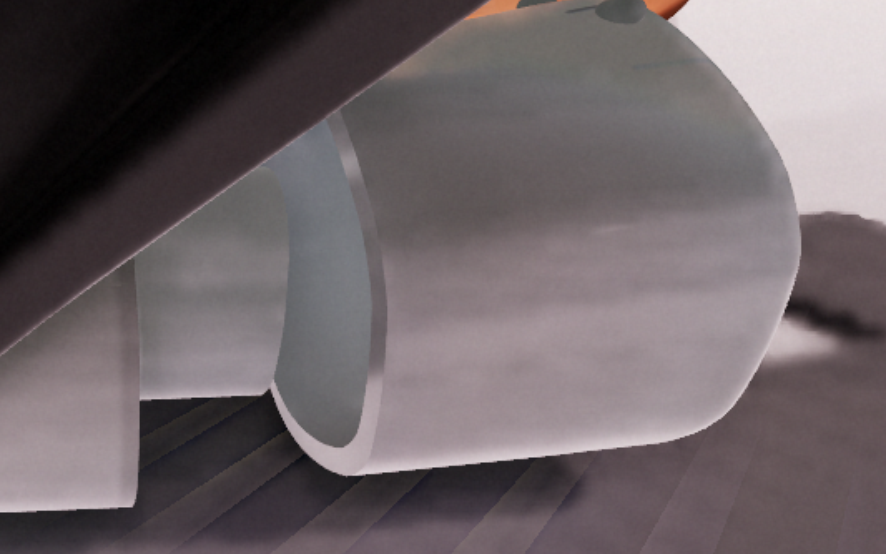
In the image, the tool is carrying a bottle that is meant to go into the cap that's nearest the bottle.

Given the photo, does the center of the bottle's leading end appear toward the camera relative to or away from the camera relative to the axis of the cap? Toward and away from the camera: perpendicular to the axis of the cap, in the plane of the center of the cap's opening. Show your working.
Leading end at (258, 285), cap at (288, 255)
Gap along the axis ≈ 2.2 mm
Pushed straight in, it lands at (285, 282)
Its miss has a component of 3.9 px away from the camera
Scale that way ≈ 3.0 px/mm
Offset = 3.9 / 3.0 = 1.3 mm
So: Away

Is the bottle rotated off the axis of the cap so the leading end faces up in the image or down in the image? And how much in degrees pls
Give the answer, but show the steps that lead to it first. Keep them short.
Leading end at (258, 285)
10 mm back along its center line: (140, 290)
If it were straight, that would be at (140, 300)
The difference has a component of 10.4 px up in the image
At about 12.41 px/mm, that's 10.4 / 12.41 = 0.8 mm
Its back end leans asin(0.8 / 10) = 5° that way, so its leading end points down in the image
So: Down, 5°

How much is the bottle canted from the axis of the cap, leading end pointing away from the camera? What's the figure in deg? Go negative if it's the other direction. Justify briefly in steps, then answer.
If it were straight, the bottle would be seen about 78° from end-on
It's seen about 74° from end-on
Its back end leans 78 - 74 = 4° toward the camera, so its leading end points away from the camera
So: 4

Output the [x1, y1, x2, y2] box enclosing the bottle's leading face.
[232, 167, 293, 394]

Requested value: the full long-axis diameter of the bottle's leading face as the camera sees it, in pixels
228 px

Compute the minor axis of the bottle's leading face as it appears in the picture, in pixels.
60 px
